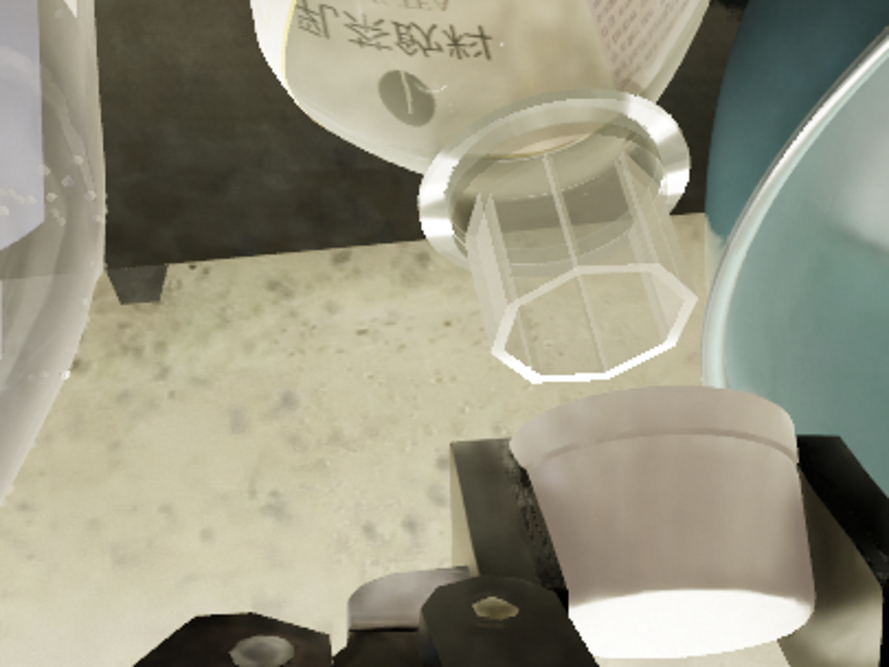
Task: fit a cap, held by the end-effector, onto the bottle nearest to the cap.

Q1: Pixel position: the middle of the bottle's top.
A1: (593, 325)
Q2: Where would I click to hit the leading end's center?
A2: (648, 439)
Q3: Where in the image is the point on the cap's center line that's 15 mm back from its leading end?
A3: (664, 579)
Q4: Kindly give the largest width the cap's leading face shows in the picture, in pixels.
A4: 285 px
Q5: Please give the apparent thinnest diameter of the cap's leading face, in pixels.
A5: 100 px
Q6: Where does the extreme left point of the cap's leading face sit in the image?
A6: (510, 454)
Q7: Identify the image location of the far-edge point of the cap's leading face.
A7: (663, 484)
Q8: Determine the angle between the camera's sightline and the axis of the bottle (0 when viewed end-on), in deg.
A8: 57°
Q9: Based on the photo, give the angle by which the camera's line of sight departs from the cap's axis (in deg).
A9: 69°
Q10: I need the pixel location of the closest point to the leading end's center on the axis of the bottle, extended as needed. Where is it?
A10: (632, 461)
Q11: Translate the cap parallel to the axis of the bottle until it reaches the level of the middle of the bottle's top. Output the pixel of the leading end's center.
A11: (607, 302)
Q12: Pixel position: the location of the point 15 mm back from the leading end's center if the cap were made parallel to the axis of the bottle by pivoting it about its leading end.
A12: (687, 569)
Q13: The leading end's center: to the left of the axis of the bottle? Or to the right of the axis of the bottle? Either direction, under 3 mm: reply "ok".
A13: ok
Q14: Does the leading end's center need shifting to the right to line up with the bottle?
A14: No
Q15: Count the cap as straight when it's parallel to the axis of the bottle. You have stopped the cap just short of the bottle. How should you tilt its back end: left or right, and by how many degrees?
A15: Right, 9°
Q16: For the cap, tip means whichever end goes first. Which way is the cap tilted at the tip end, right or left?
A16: Right
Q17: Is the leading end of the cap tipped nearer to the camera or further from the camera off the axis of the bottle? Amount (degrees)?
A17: Nearer, 7°
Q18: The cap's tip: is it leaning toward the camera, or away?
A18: toward
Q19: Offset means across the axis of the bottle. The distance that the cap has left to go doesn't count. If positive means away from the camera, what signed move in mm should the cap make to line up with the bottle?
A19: +3.8 mm
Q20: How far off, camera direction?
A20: 3.8 mm too close to the camera.
